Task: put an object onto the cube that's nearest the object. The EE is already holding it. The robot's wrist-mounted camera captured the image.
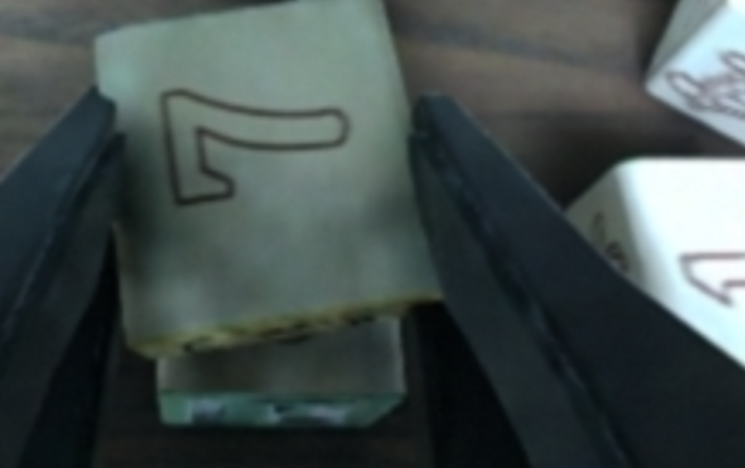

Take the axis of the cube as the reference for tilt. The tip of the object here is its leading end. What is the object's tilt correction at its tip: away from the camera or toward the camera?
The tip needs 8° toward the camera.

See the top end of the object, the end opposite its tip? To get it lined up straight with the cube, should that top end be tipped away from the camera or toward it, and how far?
Away from the camera, 8 degrees.

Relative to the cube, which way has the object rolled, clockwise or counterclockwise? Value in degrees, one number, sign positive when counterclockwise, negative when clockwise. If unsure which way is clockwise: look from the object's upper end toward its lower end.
+9

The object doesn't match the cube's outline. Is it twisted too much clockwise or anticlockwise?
anticlockwise

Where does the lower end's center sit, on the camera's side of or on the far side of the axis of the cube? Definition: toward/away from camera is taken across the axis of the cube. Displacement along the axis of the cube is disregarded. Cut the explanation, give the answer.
Far side

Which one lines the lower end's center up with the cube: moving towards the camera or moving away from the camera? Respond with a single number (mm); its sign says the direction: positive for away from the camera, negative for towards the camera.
-4.6

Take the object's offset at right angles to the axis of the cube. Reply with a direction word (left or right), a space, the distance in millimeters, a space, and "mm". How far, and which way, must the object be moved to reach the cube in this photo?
right 4.7 mm

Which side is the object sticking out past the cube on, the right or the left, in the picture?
left

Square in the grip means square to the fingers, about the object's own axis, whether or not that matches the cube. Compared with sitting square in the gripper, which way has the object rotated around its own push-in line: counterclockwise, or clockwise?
It has rotated counterclockwise, by 11 degrees.
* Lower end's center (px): [255, 210]
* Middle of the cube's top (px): [280, 265]
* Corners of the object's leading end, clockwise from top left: [124, 112], [345, 78], [399, 318], [153, 359]
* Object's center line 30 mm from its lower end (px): [264, 152]
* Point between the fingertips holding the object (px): [266, 131]
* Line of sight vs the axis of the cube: 16°
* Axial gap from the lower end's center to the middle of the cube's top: 4.1 mm
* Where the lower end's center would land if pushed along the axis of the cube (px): [253, 220]
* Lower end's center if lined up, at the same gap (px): [283, 256]
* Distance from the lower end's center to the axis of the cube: 6.6 mm
